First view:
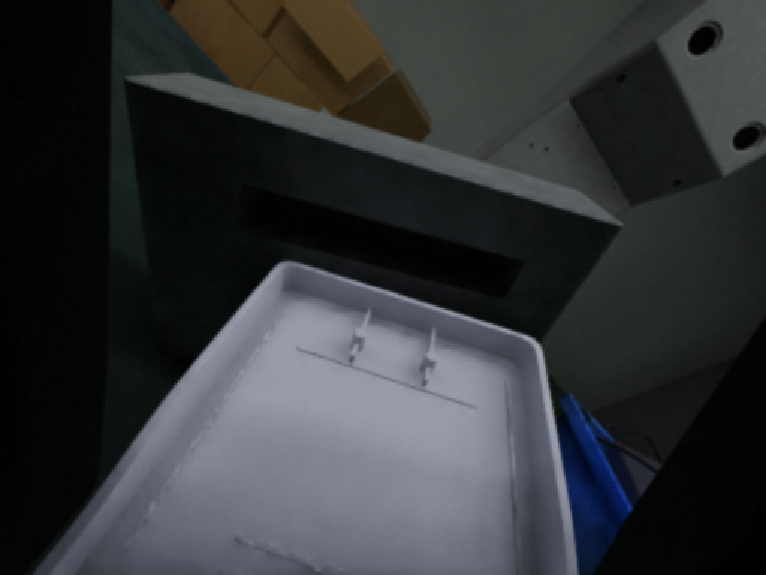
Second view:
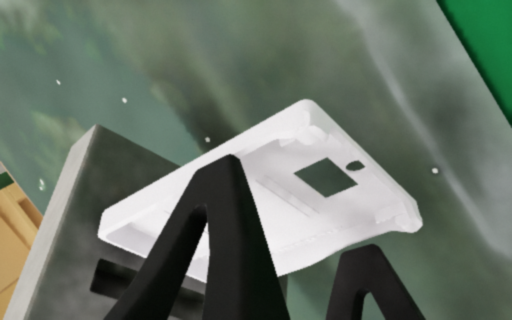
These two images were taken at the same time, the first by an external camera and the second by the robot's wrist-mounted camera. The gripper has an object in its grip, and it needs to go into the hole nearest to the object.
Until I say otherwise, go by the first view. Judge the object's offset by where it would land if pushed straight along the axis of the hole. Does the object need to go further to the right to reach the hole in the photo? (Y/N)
N

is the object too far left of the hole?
no

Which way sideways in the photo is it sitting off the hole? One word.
right

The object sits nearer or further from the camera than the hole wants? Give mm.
Further, 15.5 mm.

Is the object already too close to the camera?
No

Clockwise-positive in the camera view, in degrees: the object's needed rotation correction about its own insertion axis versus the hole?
2°

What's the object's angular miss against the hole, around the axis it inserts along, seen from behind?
2 degrees counterclockwise

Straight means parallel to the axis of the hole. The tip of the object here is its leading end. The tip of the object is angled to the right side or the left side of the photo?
It is angled to the right side.

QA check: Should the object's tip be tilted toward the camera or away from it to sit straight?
The tip should be tilted 5° away from the camera.
